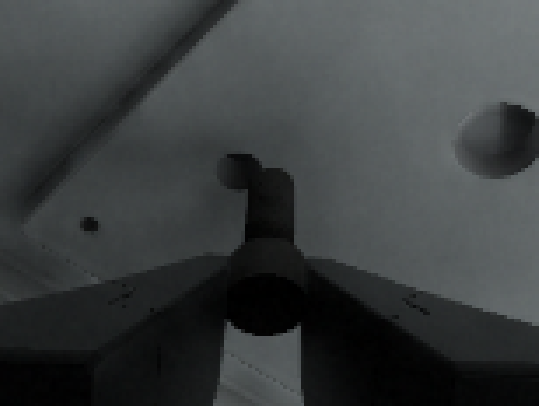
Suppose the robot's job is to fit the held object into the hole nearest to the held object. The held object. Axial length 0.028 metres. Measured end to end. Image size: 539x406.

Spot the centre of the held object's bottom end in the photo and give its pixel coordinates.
[271, 186]

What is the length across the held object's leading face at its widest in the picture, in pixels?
46 px

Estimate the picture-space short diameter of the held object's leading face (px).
37 px

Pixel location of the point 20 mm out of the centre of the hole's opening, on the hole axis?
[229, 247]

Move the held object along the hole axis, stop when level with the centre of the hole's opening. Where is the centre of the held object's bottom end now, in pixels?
[274, 154]

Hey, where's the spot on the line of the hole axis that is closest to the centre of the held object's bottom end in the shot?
[235, 204]

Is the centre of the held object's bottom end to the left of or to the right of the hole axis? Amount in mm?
Right, 6 mm

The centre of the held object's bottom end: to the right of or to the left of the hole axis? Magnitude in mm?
Right, 6 mm

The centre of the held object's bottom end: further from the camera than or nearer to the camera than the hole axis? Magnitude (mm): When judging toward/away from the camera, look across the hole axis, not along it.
Nearer, 5 mm

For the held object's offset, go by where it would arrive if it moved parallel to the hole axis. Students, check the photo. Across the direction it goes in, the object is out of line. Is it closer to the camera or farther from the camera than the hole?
Closer

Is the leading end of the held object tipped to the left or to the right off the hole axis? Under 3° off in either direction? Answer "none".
none

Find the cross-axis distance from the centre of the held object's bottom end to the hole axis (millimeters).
8 mm
